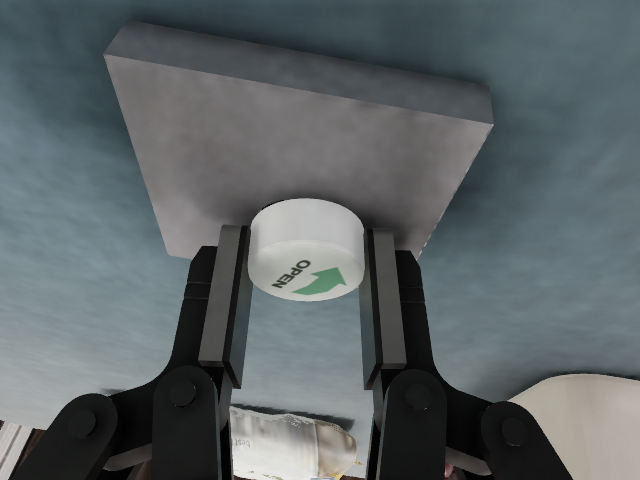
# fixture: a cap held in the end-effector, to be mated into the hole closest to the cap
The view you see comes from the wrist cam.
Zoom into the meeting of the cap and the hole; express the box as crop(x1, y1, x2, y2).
crop(170, 100, 400, 330)
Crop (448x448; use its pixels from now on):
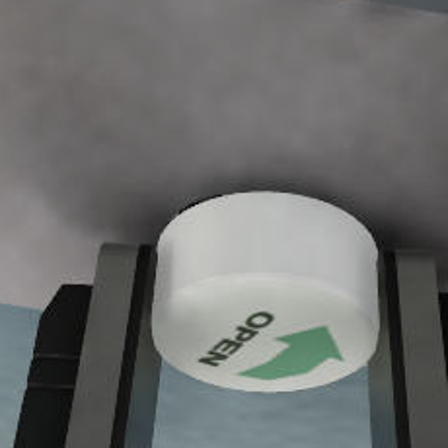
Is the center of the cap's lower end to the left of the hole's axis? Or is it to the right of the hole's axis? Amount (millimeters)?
Left, 0.4 mm
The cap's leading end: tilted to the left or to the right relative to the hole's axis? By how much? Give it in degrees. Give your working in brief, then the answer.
Leading end at (267, 260)
10 mm back along its center line: (265, 319)
If it were straight, that would be at (256, 318)
The difference has a component of 9.0 px to the right
At about 7.17 px/mm, that's 9.0 / 7.17 = 1.3 mm
Its rear end leans asin(1.3 / 10) = 7° that way, so its leading end points to the left
Answer: Left, 7 degrees
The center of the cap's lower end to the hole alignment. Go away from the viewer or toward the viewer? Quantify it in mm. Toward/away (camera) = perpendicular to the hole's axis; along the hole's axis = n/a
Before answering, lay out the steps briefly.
Leading end at (267, 260), hole at (269, 263)
Gap along the axis ≈ 2.1 mm
Pushed straight in, it lands at (269, 248)
Its miss has a component of 14.3 px toward the viewer
Scale that way ≈ 3.85 px/mm
Offset = 14.3 / 3.85 = 3.7 mm
Answer: Away, 3.7 mm
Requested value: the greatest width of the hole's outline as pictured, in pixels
220 px
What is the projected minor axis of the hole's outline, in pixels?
125 px
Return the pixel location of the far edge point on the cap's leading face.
(257, 316)
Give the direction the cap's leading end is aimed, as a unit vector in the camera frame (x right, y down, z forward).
[0.01, -0.83, 0.55]
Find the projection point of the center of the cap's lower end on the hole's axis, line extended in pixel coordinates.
(267, 274)
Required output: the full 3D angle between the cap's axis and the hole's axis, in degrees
7 degrees
